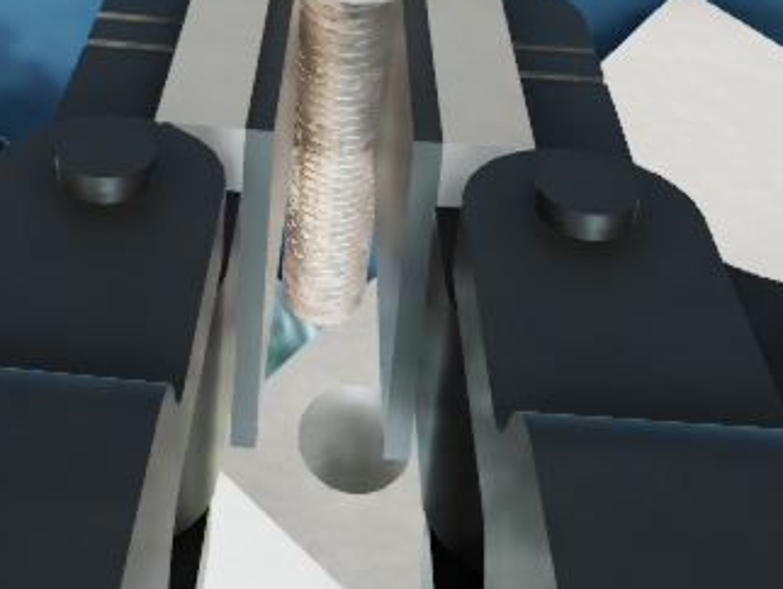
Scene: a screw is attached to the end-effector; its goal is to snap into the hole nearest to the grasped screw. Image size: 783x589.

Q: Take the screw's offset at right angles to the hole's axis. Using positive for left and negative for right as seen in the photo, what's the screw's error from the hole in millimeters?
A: +5.0 mm

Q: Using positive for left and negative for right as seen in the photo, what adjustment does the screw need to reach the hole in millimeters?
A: -5.0 mm

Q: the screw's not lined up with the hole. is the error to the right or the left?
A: to the left

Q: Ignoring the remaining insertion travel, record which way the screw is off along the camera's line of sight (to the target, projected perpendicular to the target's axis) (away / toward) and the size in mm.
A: Away, 1.6 mm
